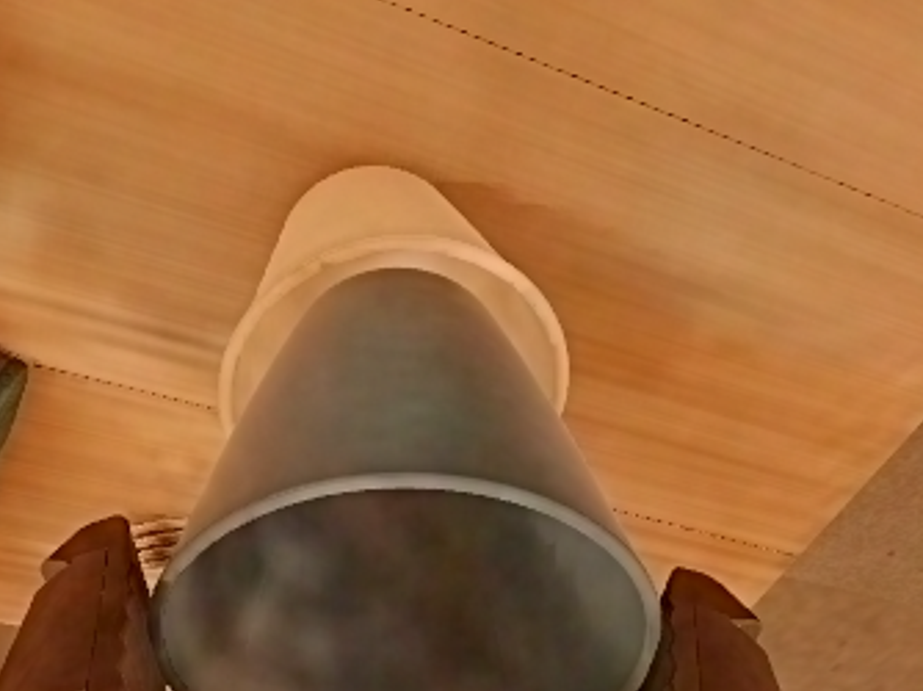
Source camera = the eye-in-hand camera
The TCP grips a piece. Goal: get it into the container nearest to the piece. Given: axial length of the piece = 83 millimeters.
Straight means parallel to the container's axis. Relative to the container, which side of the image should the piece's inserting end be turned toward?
Left

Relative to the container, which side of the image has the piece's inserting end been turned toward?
Right

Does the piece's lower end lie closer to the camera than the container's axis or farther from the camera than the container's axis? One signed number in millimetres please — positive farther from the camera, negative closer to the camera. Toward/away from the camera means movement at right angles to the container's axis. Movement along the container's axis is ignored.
-17.9

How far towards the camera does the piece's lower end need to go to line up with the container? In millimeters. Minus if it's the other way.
-17.9

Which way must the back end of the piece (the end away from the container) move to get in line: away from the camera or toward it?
Toward it

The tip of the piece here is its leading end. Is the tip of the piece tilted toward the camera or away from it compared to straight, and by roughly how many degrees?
Toward the camera, 3°
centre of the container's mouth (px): (395, 404)
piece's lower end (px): (396, 353)
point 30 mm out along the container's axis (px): (409, 481)
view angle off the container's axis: 36°
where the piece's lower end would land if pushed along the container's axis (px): (394, 343)
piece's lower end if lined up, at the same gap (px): (397, 415)
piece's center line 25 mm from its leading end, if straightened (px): (408, 415)
